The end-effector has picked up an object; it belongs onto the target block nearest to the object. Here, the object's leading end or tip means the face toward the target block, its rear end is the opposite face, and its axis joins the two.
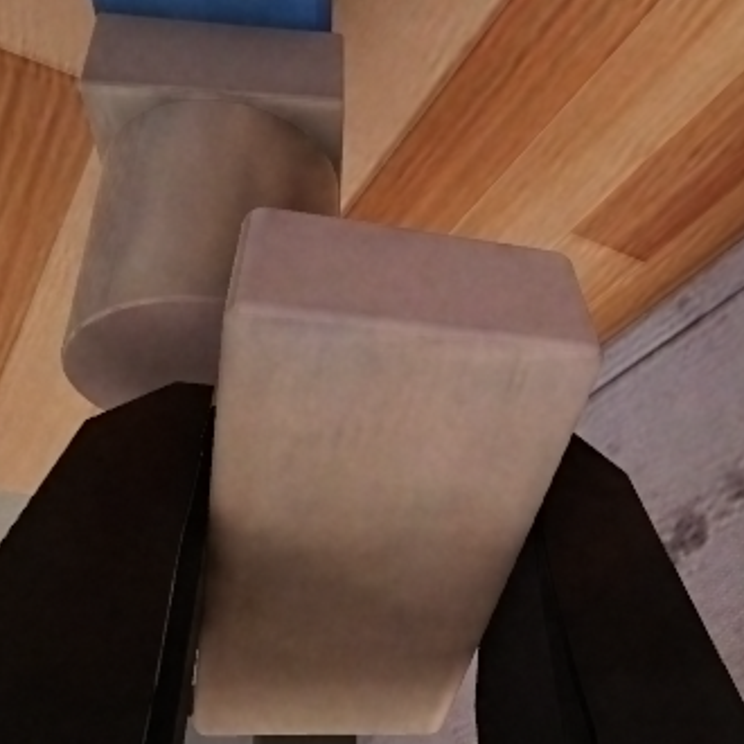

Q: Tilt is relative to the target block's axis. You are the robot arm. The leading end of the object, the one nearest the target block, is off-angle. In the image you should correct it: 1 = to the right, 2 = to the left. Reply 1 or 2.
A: 2
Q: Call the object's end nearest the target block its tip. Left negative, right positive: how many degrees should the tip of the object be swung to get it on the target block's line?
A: -2.3°
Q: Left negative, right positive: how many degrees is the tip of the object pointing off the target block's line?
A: 2.3°
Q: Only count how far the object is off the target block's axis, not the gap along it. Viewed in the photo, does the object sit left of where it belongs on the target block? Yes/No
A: No
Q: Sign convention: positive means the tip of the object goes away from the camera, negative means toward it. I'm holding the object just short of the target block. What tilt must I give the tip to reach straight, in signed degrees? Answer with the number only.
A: -16.4
